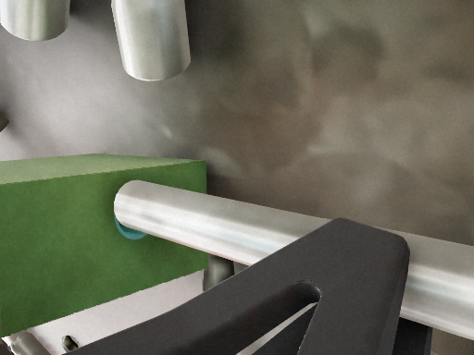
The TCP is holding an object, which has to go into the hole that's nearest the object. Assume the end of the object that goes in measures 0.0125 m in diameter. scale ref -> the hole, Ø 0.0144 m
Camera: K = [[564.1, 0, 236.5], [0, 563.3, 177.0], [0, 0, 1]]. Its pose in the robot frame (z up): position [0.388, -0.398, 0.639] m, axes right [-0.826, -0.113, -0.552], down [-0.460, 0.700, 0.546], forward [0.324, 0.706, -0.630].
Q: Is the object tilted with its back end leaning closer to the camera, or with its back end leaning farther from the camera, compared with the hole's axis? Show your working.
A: Leading end at (131, 203)
50 mm back along its center line: (273, 240)
If it were straight, that would be at (291, 225)
The difference has a component of 13.4 px closer to the camera
At about 2.71 px/mm, that's 13.4 / 2.71 = 4.9 mm
Its back end leans asin(4.9 / 50) = 6° that way, so its leading end points farther from the camera
So: Closer
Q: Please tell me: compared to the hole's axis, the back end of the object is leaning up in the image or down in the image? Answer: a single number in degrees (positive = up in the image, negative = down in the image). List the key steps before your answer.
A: Leading end at (131, 203)
50 mm back along its center line: (273, 240)
If it were straight, that would be at (291, 225)
The difference has a component of 16.9 px down in the image
At about 4.92 px/mm, that's 16.9 / 4.92 = 3.4 mm
Its back end leans asin(3.4 / 50) = 4° that way, so its leading end points up in the image
So: -4
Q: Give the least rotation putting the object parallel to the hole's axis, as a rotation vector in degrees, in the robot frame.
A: [3, -6, -1]
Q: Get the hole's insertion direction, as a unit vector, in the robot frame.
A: [0.88, 0.48, 0.00]
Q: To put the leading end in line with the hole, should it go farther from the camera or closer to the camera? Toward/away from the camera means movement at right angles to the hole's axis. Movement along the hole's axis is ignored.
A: Farther
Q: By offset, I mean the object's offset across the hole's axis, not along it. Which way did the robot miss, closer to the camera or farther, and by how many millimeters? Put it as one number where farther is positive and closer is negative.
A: -5.8 mm
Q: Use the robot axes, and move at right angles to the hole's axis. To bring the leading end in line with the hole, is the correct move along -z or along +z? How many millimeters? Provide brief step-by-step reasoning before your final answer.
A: Move down in the image ≈ 1.6 mm, along [-0.36, 0.65, 0.67]
Move farther from the camera ≈ 5.8 mm, along [-0.32, 0.59, -0.74]
z: 1.6 × 0.67 + 5.8 × -0.74 = -3.2 mm
So: -z, 3.2 mm
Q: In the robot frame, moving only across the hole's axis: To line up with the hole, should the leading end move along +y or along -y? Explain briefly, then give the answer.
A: Move down in the image ≈ 1.6 mm, along [-0.36, 0.65, 0.67]
Move farther from the camera ≈ 5.8 mm, along [-0.32, 0.59, -0.74]
y: 1.6 × 0.65 + 5.8 × 0.59 = 4.5 mm
So: +y
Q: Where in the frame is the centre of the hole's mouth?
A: (137, 209)
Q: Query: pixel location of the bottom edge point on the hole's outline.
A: (133, 236)
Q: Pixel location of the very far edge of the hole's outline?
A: (156, 212)
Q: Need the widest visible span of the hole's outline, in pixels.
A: 52 px
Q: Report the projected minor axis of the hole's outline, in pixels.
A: 39 px
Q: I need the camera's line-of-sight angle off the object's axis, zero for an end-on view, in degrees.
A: 36°
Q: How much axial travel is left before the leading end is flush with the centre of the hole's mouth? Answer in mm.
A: 3.7 mm
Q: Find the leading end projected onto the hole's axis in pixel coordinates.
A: (146, 211)
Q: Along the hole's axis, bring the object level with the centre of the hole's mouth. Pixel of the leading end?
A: (122, 201)
